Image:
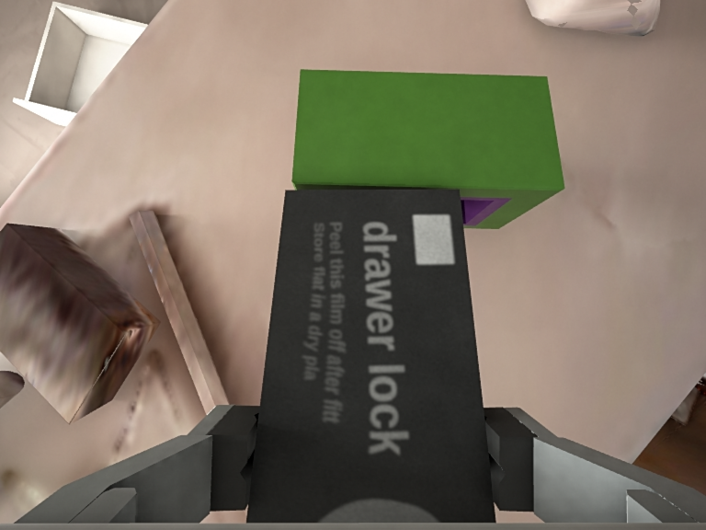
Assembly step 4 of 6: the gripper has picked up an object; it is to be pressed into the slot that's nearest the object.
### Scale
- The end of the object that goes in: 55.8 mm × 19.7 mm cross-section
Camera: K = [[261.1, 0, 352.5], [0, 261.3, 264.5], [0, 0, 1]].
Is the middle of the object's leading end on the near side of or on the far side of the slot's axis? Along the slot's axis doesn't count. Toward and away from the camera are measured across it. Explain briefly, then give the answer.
Leading end at (370, 200), slot at (406, 211)
Gap along the axis ≈ 4.5 mm
Pushed straight in, it lands at (370, 189)
Its miss has a component of 24.1 px to the near side
Scale that way ≈ 1.15 px/mm
Offset = 24.1 / 1.15 = 21.0 mm
So: Near side
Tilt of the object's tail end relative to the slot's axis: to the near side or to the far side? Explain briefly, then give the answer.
If it were straight, the object would be seen about 64° from end-on
It's seen about 66° from end-on
Its tail end leans 66 - 64 = 2° to the far side, so its leading end points to the near side
So: Far side
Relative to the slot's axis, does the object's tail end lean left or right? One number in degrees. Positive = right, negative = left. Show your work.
Leading end at (370, 200)
50 mm back along its center line: (370, 352)
If it were straight, that would be at (369, 353)
The difference has a component of 1.2 px right
At about 3.25 px/mm, that's 1.2 / 3.25 = 0.4 mm
Its tail end leans asin(0.4 / 50) = 0° that way
So: 0
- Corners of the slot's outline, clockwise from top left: (332, 196), (494, 200), (465, 224), (335, 220)
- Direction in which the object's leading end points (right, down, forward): [0.01, -0.98, 0.18]
